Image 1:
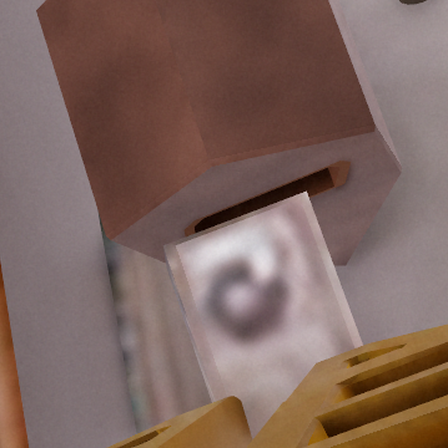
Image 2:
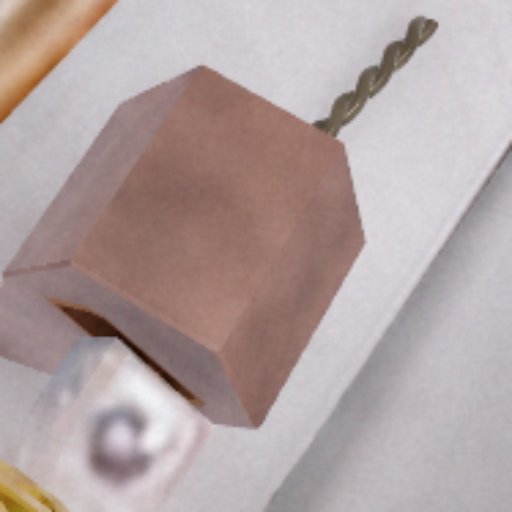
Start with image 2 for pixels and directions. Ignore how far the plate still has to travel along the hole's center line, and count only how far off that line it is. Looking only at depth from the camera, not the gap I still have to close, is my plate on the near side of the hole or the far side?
It's on the near side.
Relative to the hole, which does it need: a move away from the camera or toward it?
away
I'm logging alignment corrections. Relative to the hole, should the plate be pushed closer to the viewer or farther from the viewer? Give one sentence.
It should be pushed farther from the viewer.
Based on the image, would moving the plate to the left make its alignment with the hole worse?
No
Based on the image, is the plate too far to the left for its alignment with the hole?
No
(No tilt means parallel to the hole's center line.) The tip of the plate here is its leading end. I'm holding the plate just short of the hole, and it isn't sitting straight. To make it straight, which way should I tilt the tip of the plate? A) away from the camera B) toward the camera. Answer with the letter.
A
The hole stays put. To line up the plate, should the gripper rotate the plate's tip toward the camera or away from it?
Rotate the tip 2° away from the camera.
